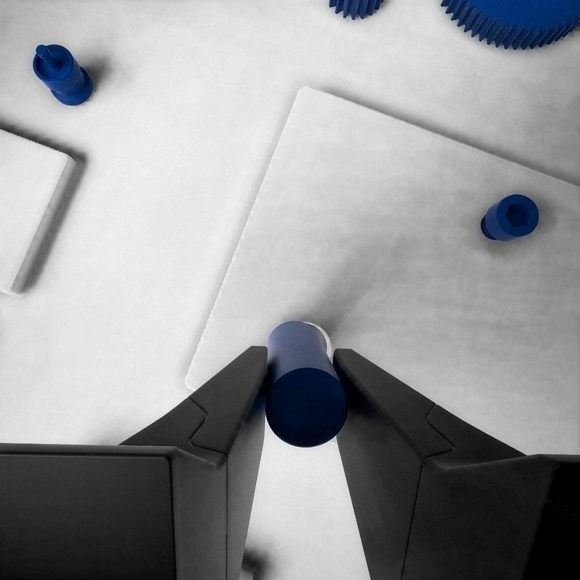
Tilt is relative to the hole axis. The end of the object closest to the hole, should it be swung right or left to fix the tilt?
It should be swung right.
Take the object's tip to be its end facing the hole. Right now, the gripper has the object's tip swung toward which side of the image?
Left
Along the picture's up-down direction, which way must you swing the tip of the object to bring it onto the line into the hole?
Downward
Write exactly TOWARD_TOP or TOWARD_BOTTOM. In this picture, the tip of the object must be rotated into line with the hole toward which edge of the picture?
TOWARD_BOTTOM
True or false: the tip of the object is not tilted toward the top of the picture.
False
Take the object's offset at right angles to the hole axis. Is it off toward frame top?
Yes
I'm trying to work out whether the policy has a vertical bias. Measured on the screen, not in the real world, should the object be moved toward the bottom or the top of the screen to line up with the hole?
Bottom
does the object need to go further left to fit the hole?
no
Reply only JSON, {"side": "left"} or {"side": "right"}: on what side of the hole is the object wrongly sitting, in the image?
{"side": "left"}
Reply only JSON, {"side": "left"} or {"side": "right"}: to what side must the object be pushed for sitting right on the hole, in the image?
{"side": "right"}
